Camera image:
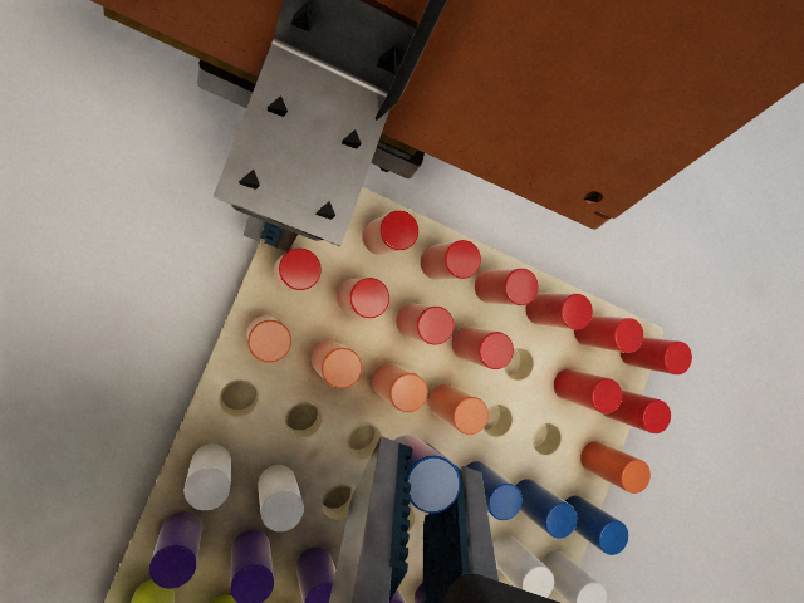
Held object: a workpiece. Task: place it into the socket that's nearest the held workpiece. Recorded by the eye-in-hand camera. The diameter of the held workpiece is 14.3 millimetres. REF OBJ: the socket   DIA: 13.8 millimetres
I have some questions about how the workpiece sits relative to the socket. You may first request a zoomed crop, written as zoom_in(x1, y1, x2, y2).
zoom_in(310, 350, 510, 550)
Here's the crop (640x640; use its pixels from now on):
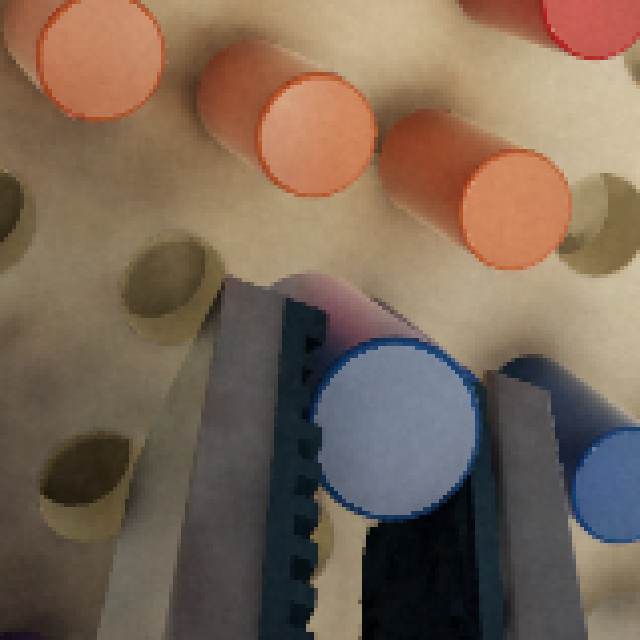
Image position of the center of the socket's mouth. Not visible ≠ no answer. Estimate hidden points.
(174, 289)
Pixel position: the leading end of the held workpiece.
(308, 342)
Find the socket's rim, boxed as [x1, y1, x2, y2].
[119, 234, 227, 343]
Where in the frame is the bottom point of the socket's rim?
(174, 344)
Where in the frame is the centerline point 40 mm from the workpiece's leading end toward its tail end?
(394, 429)
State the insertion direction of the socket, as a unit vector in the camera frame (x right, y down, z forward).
[-0.28, -0.03, 0.96]
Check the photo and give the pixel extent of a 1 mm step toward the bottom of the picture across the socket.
7.8
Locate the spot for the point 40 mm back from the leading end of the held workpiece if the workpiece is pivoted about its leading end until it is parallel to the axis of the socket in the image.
(452, 489)
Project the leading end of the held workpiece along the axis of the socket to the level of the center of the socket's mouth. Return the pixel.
(198, 231)
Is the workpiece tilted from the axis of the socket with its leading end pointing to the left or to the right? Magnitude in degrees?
right, 7°
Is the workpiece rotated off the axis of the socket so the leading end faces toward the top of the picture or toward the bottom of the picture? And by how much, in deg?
down, 7°
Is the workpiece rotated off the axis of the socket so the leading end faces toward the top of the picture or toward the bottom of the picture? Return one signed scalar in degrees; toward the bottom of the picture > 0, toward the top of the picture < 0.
7
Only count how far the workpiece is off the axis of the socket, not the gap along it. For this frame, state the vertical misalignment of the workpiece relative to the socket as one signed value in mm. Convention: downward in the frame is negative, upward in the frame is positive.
+7 mm
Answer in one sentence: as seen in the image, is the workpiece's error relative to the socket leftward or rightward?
Its error is rightward.
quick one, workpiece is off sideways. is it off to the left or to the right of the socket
to the right
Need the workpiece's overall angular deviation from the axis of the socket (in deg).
10°
